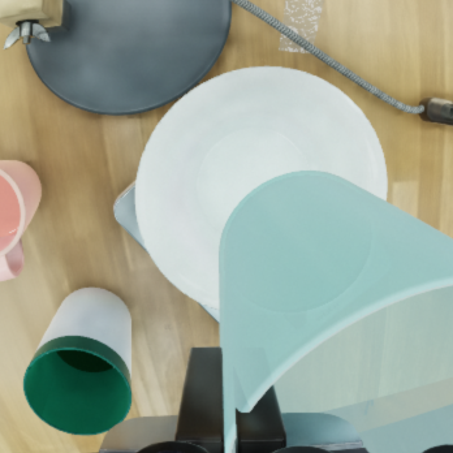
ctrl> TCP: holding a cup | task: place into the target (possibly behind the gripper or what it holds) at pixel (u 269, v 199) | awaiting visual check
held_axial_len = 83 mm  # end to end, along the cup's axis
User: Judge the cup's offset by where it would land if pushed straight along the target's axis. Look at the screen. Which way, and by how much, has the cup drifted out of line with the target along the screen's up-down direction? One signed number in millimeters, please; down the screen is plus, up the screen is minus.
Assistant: -8.7 mm

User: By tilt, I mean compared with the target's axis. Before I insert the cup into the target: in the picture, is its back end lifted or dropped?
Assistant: Dropped
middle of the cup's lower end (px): (299, 247)
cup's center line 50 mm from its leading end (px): (354, 337)
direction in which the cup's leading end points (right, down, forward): [-0.23, -0.57, 0.79]
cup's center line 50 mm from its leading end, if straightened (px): (358, 315)
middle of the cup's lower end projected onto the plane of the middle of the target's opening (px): (245, 186)
